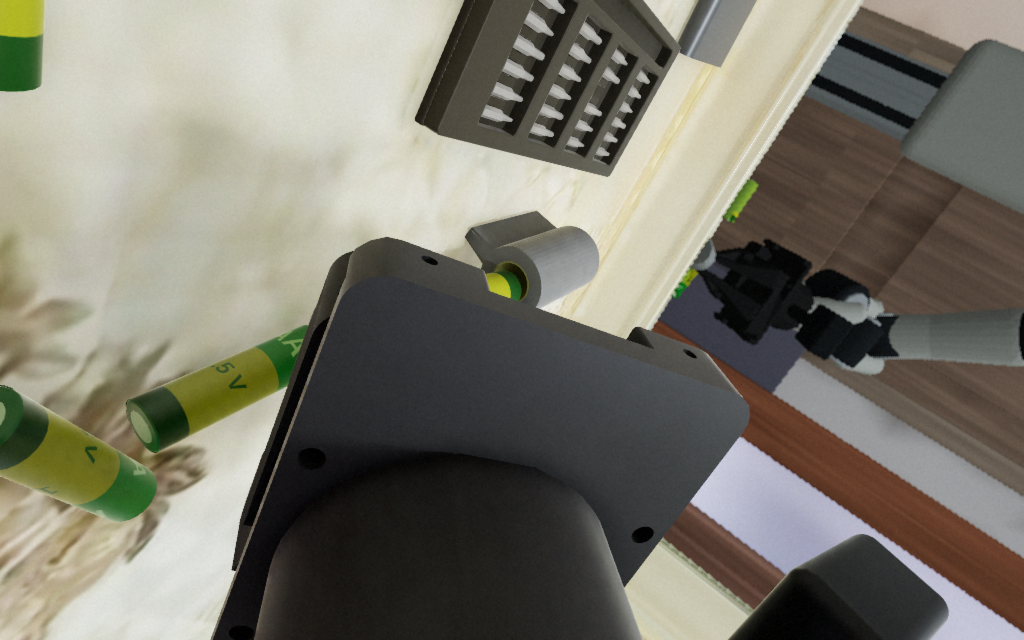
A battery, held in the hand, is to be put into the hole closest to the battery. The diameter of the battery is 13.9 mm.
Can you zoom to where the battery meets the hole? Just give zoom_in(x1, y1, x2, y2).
zoom_in(460, 230, 560, 330)
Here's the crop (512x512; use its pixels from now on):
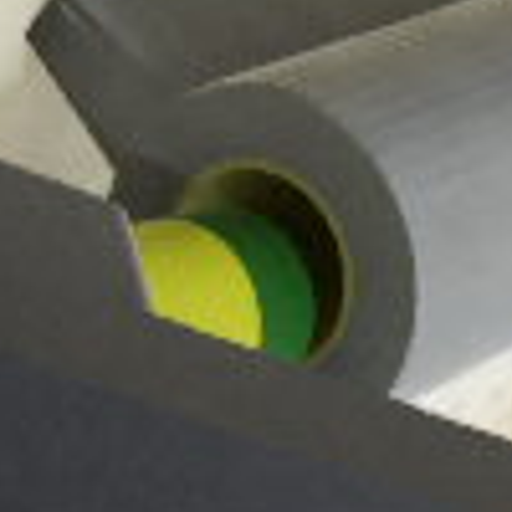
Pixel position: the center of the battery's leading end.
x=234, y=301
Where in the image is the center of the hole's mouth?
x=255, y=270
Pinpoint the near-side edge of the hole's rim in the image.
x=335, y=235
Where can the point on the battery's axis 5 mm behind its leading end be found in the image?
x=195, y=312
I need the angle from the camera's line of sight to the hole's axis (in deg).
35°
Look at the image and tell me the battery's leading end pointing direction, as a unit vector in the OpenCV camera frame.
[0.54, -0.19, 0.82]
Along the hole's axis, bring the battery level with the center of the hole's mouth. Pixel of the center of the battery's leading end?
x=240, y=299
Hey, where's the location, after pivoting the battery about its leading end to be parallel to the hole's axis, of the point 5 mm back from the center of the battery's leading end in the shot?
x=196, y=318
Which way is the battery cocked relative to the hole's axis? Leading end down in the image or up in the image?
Down
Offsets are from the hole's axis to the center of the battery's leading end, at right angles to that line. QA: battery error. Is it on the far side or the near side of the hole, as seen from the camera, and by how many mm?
Far side, 2.2 mm
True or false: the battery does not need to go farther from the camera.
True
